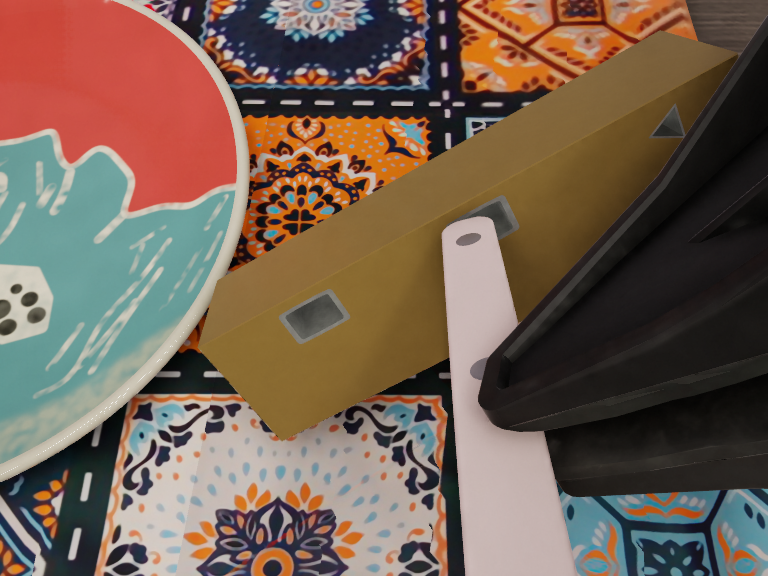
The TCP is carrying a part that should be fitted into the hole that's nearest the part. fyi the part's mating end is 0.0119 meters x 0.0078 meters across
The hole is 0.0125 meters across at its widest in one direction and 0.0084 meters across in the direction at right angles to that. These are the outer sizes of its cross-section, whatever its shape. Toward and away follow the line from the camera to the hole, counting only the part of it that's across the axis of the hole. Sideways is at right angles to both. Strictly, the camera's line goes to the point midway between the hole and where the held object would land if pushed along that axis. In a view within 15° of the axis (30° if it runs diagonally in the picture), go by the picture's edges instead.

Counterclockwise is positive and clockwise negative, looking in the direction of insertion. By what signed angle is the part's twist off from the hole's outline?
-12°
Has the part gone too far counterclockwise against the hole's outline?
No
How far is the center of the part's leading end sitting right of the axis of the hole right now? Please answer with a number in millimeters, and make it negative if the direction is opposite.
-3.4
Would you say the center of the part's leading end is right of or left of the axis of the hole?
left
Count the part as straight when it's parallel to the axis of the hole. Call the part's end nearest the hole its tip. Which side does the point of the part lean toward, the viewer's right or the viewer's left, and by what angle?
The viewer's right, 7°
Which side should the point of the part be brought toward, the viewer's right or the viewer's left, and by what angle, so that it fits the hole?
The viewer's left, 7°
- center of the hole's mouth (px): (482, 226)
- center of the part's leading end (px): (469, 232)
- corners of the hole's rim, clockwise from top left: (451, 225), (499, 199), (514, 228), (466, 253)
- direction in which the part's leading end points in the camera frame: [0.05, -0.50, 0.87]
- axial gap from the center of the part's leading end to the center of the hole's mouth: 1.8 mm
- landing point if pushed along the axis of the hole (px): (467, 229)
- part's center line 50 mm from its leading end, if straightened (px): (532, 358)
